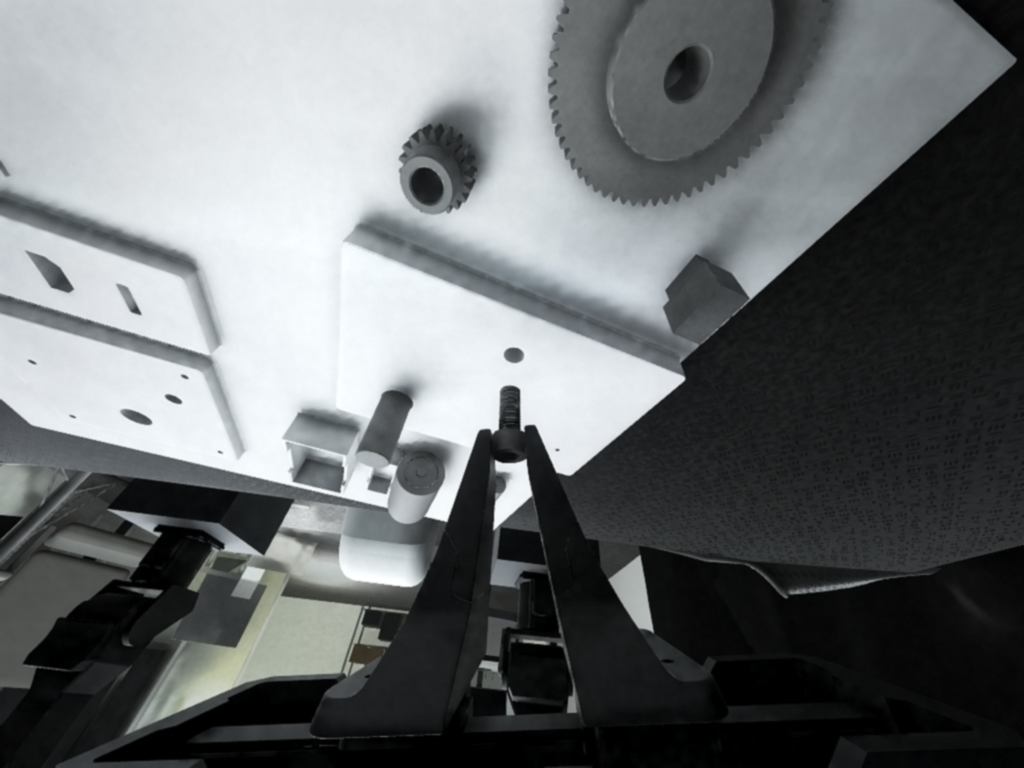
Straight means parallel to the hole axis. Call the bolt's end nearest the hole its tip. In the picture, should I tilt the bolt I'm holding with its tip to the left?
No

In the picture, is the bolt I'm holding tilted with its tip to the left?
Yes

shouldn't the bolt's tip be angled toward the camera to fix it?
no
